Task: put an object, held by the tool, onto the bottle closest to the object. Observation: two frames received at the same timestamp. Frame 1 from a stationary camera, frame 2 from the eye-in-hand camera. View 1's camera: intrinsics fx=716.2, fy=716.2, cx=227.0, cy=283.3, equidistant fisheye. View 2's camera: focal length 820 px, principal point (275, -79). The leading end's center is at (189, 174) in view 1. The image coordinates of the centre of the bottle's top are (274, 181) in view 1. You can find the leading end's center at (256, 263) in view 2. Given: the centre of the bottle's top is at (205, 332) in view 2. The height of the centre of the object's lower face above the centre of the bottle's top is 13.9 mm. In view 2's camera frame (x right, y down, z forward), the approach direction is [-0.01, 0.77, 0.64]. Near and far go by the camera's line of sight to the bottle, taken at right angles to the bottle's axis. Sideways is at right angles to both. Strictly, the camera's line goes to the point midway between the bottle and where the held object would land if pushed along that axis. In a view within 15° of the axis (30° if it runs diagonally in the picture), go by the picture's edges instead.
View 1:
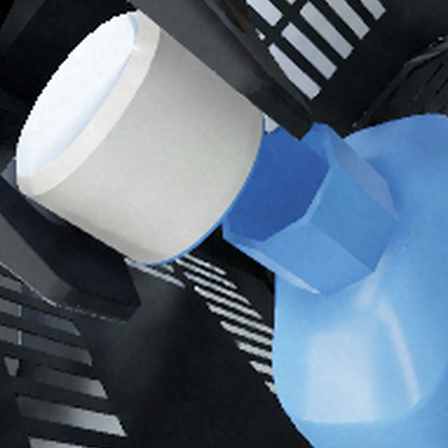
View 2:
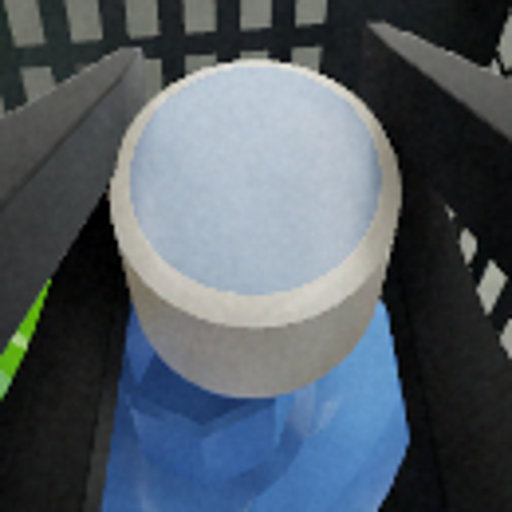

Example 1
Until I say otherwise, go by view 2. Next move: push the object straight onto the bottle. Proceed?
No. Tilt the object's back end 3 degrees away from the camera, pivoting on its leading end. Move the object 0.0067 m left and 0.0013 m toward the camera. Then guide it straight on.
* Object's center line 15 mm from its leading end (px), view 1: (110, 118)
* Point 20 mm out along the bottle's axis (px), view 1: (185, 113)
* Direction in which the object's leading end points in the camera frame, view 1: [0.68, 0.43, 0.59]
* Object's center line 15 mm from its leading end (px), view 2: (255, 200)
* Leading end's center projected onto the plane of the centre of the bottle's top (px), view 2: (257, 317)
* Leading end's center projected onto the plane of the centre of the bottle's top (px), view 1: (251, 218)
